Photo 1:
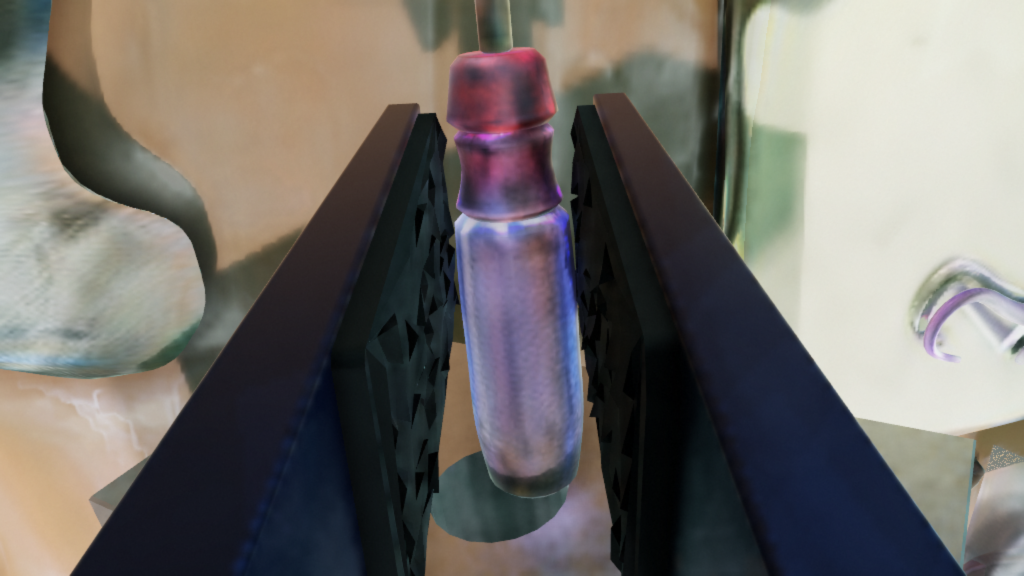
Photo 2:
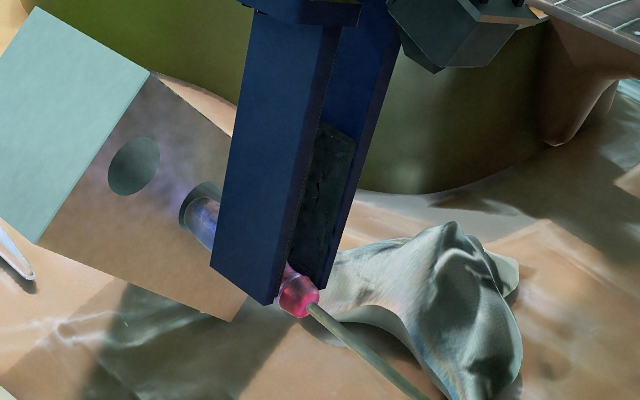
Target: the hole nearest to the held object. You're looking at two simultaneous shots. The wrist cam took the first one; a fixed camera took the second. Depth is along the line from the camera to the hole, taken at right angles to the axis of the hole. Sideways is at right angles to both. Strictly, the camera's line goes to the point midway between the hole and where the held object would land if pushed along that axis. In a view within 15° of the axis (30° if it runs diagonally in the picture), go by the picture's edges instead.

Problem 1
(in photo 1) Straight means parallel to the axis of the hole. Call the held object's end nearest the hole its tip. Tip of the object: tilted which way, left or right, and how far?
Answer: 4° to the left

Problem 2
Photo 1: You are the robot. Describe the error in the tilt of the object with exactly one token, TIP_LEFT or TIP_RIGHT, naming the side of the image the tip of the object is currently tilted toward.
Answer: TIP_LEFT

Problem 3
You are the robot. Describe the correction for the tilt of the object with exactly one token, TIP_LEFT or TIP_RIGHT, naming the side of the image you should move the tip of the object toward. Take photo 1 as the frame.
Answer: TIP_RIGHT

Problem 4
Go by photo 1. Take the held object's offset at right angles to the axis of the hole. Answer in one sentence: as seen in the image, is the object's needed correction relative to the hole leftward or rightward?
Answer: Its needed correction is leftward.

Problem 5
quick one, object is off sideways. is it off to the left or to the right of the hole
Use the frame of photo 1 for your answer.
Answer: to the right

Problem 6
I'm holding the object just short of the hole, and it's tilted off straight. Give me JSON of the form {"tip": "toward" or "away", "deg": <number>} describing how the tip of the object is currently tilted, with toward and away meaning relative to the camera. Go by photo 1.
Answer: {"tip": "toward", "deg": 3}

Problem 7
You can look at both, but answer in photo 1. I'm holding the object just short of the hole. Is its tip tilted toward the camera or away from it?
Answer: Toward the camera.

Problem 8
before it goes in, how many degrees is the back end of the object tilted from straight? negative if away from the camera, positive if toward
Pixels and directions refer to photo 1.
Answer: -3°

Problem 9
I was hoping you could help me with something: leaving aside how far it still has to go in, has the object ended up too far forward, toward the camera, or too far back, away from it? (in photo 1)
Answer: forward
